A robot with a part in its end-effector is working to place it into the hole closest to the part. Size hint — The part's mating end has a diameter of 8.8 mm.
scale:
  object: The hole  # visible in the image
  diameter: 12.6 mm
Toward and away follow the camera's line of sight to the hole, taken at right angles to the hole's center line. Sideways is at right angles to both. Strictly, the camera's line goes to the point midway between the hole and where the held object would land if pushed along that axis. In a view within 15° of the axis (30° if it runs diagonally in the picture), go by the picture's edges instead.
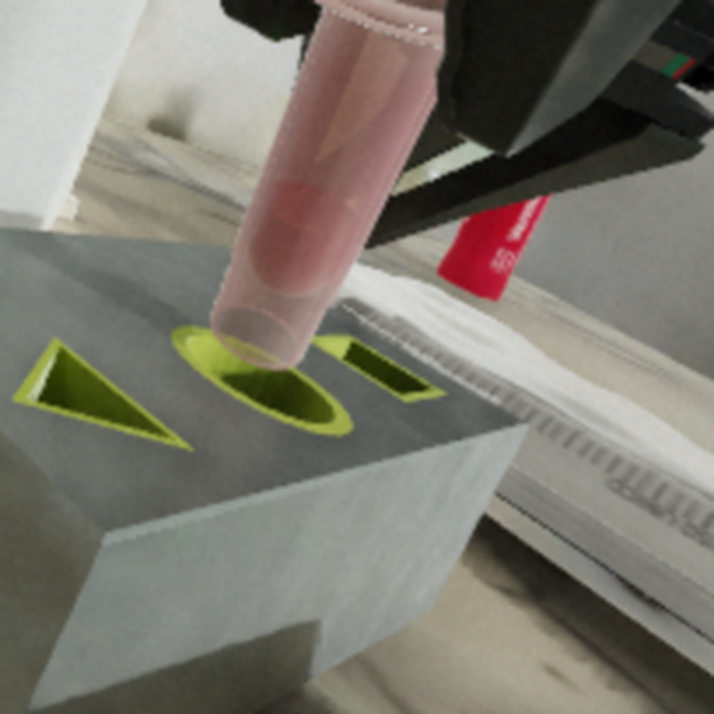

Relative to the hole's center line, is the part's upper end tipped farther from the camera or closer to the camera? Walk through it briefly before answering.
If it were straight, the part would be seen about 75° from end-on
It's seen about 53° from end-on
Its upper end leans 75 - 53 = 22° closer to the camera, so its leading end points farther from the camera
Answer: closer
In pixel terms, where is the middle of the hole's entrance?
(259, 376)
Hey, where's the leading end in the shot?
(255, 334)
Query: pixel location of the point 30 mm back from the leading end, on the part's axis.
(394, 20)
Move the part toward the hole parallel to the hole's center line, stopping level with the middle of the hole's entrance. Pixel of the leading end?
(242, 363)
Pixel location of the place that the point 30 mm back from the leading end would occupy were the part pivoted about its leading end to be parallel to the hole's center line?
(410, 6)
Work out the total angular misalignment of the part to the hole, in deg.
22 degrees
